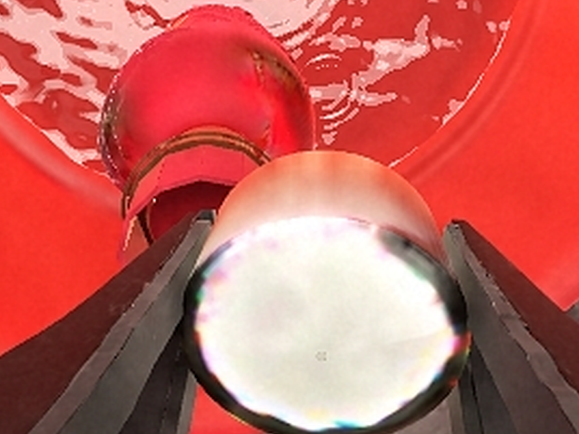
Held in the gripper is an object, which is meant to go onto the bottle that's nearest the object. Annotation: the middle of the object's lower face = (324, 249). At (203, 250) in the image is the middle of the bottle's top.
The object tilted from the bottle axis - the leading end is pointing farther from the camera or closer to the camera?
Closer

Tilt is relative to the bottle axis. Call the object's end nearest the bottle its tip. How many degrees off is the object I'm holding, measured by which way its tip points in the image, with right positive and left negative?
12.1°

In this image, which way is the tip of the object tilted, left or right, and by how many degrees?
Right, 12.1 degrees

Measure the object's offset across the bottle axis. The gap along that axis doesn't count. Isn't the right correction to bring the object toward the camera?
No

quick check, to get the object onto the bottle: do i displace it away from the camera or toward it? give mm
away from the camera, 11 mm
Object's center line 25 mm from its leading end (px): (321, 357)
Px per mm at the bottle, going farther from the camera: 3.6
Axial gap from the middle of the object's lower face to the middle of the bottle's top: 21 mm
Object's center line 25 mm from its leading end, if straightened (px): (355, 349)
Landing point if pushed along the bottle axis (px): (308, 196)
